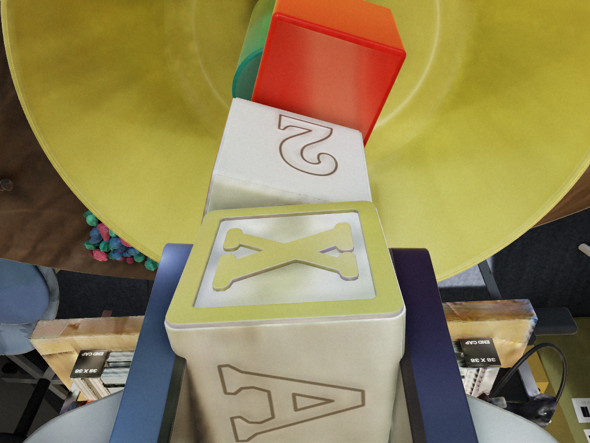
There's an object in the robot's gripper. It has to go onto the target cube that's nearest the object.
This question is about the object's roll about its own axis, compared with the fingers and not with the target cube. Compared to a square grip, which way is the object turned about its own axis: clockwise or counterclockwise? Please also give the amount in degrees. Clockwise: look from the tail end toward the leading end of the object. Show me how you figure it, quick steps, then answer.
Across its leading end, its midline runs from [220, 279] to [374, 269]
Square in the fingers, that would run from [219, 272] to [374, 275]
So it's rolled about 6° counterclockwise
Final answer: 6 degrees counterclockwise
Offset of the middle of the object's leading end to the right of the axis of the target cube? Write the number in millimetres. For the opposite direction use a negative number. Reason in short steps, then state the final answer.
Leading end at [297, 274], target cube at [275, 249]
Gap along the axis ≈ 5.9 mm
Pushed straight on, it lands at [297, 251]
Its miss has a component of 22.8 px right
Scale that way ≈ 5.03 px/mm
Offset = 22.8 / 5.03 = 4.5 mm
Final answer: 4.5
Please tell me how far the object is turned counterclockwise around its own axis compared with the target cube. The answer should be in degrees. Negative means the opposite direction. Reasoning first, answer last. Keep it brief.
Across its leading end, its midline runs from [220, 279] to [374, 269]
Matched to the target cube, that would run from [221, 255] to [369, 292]
So it's rolled about 22° counterclockwise
Final answer: 22
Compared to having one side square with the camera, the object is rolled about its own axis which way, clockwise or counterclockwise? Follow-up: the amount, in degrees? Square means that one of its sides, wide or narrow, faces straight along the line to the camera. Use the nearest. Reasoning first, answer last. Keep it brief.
Across its leading end, its midline runs from [220, 279] to [374, 269]
Square to the camera, that would run from [219, 272] to [374, 276]
So it's rolled about 6° counterclockwise
Final answer: 6 degrees counterclockwise
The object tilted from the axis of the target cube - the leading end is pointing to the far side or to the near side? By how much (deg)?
12 degrees to the far side
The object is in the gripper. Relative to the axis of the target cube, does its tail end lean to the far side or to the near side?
near side
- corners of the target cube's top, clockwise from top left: [210, 172], [375, 213], [324, 309], [188, 281]
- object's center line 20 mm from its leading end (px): [295, 352]
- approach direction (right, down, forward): [0.03, -0.66, 0.75]
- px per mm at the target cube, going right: 5.0
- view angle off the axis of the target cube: 45 degrees
